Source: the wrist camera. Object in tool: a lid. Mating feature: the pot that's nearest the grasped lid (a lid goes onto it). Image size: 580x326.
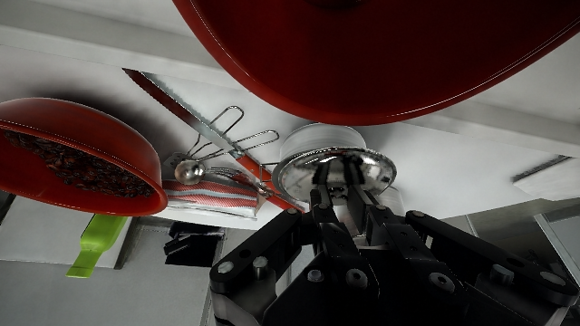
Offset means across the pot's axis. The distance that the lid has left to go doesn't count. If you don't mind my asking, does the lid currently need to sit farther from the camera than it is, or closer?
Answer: farther

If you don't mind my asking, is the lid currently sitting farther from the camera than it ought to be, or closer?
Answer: closer

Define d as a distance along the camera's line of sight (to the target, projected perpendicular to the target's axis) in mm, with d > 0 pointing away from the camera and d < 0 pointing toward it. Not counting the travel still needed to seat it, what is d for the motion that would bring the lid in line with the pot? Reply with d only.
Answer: 19

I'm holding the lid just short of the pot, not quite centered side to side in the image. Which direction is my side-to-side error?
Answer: Rightward.

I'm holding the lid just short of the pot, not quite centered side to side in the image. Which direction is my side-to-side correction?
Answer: Leftward.

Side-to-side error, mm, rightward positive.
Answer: 10 mm
